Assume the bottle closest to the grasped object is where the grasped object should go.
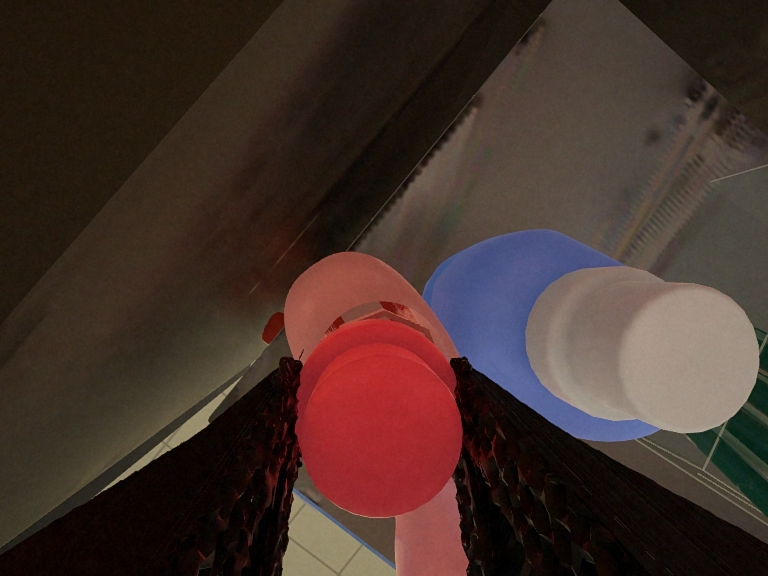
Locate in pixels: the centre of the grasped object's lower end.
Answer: [375, 396]

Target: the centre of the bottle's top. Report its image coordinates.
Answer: [383, 373]

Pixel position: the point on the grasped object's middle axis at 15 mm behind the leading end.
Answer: [378, 416]

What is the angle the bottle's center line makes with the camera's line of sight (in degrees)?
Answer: 13.1°

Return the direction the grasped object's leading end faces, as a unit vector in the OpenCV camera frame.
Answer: [-0.07, 0.01, 1.00]

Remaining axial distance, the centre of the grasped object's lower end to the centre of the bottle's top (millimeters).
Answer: Can't tell exactly when looking along the axis: about 0 to 7 mm. A side view would settle it.

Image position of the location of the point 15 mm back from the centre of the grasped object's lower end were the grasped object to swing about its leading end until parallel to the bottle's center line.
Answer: [379, 417]

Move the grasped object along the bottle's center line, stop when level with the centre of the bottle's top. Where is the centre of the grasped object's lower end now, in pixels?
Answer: [374, 392]

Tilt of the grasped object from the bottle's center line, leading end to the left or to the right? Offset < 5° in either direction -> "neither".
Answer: neither

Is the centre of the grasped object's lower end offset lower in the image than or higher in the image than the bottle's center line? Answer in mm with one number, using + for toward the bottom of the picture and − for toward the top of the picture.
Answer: 4.7

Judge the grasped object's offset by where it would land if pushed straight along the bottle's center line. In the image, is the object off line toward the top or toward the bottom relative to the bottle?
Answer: Toward the bottom
